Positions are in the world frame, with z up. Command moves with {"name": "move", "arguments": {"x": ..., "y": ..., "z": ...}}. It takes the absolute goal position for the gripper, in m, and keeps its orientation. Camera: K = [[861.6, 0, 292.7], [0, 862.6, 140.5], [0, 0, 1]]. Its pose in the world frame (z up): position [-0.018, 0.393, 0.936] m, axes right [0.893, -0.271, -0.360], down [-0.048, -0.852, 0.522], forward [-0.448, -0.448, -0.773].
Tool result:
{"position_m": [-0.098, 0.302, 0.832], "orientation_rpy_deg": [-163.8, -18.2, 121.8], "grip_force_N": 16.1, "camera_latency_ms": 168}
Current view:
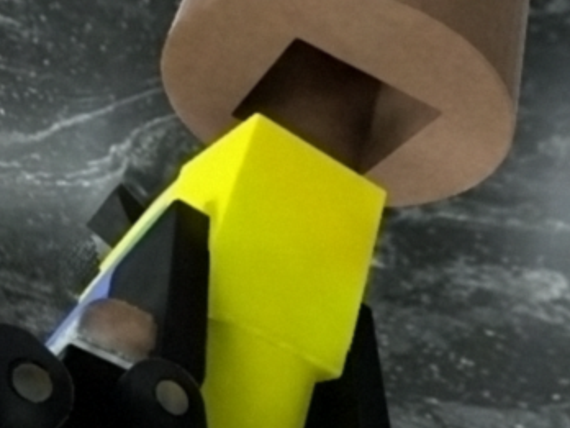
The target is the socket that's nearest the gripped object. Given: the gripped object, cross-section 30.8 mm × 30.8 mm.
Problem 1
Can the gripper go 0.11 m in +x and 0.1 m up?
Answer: {"name": "move", "arguments": {"x": 0.012, "y": 0.302, "z": 0.932}}
